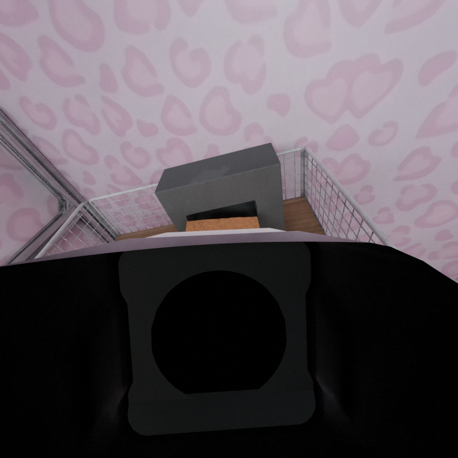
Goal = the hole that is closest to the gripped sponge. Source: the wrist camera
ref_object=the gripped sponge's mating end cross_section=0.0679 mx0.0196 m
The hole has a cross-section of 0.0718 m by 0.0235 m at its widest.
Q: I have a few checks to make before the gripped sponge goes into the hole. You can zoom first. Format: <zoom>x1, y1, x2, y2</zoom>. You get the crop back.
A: <zoom>150, 160, 280, 290</zoom>
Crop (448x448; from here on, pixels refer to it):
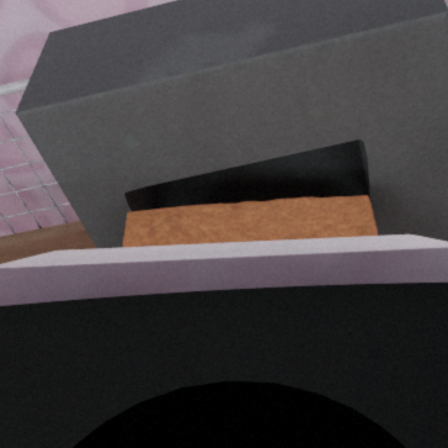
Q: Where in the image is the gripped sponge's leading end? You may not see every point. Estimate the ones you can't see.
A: [248, 219]
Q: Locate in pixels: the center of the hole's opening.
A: [249, 196]
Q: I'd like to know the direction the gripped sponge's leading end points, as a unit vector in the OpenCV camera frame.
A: [-0.05, -0.75, 0.66]
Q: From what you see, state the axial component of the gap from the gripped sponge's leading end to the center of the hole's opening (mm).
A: 10
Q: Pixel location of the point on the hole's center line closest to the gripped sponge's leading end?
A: [249, 219]
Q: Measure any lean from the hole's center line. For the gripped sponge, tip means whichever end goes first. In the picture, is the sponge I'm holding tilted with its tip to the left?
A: Yes
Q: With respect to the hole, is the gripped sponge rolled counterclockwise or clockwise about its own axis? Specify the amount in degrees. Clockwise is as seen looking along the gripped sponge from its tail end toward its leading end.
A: 12° clockwise
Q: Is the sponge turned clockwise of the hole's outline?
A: Yes.
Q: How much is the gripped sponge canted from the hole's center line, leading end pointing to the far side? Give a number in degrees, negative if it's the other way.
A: -5
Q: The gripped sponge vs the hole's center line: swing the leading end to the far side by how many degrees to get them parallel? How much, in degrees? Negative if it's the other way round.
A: 5
